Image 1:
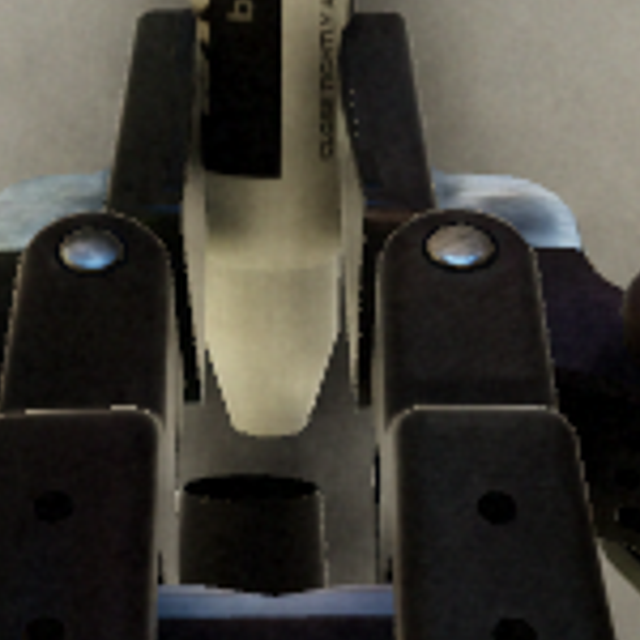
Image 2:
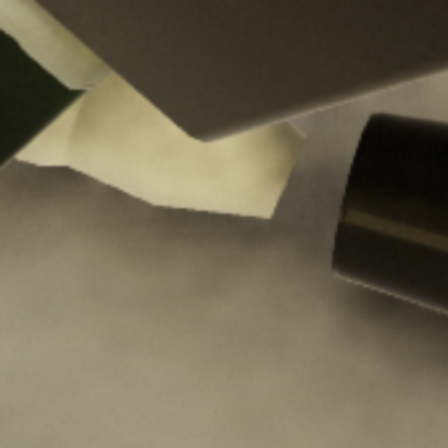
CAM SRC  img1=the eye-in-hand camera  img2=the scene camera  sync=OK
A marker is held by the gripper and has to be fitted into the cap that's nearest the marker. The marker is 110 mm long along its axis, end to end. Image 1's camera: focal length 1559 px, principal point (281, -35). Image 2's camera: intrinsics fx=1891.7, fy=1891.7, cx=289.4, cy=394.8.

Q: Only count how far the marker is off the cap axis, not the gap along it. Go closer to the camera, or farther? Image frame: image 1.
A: Closer.
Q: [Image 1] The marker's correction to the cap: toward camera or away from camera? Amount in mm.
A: Toward camera, 1.6 mm.
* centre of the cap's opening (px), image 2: (358, 194)
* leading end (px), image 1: (269, 421)
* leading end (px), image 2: (288, 177)
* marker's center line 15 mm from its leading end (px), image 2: (135, 107)
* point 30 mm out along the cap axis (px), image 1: (254, 202)
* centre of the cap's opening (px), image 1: (250, 490)
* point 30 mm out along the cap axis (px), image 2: (37, 115)
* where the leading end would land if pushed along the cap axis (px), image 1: (268, 487)
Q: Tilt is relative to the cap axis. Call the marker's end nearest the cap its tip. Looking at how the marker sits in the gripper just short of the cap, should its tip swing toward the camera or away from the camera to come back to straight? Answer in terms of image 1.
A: Its tip should swing 14° toward the camera.
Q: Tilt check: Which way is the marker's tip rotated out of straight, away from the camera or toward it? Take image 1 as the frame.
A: The tip is rotated 14° away from the camera.
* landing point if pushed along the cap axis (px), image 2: (361, 195)
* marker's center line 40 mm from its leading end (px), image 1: (272, 51)
